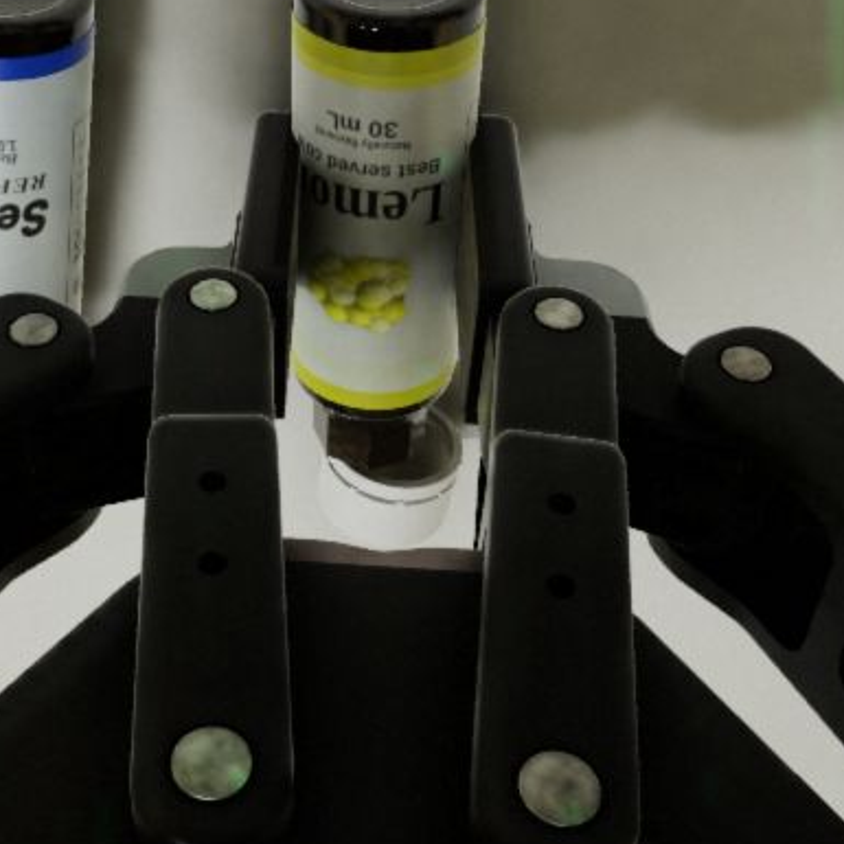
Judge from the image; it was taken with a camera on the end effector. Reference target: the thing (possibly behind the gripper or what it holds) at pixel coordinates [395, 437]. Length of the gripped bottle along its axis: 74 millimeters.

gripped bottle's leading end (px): (368, 430)
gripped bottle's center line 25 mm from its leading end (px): (374, 297)
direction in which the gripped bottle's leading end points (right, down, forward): [0.01, 0.83, 0.55]
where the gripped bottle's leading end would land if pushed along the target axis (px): (366, 441)
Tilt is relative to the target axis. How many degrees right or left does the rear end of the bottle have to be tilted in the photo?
7° right.
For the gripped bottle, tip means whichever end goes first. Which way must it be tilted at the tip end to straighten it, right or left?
left
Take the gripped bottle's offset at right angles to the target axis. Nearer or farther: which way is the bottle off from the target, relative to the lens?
Nearer
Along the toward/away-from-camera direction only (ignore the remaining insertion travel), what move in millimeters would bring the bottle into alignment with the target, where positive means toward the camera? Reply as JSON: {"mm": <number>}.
{"mm": -2.2}
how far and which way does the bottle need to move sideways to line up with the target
4.1 mm right
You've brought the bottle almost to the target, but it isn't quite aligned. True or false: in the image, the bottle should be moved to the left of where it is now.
False
